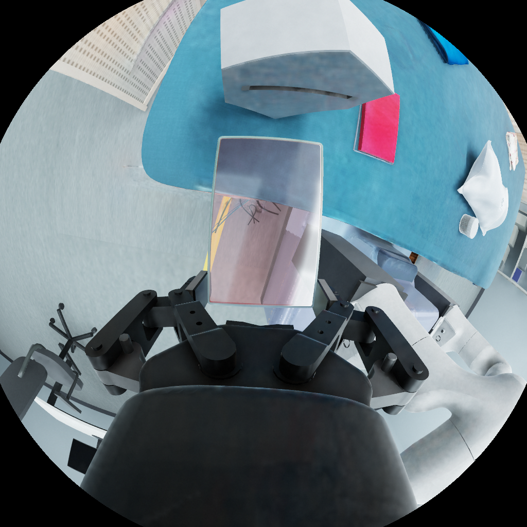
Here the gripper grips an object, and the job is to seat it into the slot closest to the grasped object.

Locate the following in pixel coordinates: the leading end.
[270, 137]
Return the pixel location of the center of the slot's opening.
[304, 90]
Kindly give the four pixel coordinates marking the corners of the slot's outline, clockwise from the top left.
[250, 85], [353, 96], [347, 99], [249, 89]
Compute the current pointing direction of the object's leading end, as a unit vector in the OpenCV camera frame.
[0.06, -0.98, -0.19]
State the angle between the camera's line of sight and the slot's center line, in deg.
69°
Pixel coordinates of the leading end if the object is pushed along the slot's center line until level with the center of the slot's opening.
[267, 89]
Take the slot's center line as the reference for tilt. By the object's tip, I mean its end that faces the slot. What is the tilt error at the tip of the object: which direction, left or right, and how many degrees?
Right, 4°
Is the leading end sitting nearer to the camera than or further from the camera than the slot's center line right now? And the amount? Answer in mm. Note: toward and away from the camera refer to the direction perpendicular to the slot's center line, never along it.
Can't tell exactly from this view: somewhere between 5.0 mm nearer and 5.0 mm further. I'd look again from closer, or from another side.
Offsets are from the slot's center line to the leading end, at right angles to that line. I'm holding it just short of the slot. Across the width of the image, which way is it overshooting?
To the left.
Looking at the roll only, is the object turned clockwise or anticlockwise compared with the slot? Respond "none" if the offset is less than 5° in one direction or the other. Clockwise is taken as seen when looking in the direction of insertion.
Anticlockwise
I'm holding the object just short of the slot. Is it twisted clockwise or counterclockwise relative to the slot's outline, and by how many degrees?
Counterclockwise, 9 degrees.
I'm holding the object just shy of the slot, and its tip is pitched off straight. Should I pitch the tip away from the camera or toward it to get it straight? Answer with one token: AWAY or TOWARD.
TOWARD
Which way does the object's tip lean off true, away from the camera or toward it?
Away
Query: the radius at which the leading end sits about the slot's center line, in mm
26.4 mm
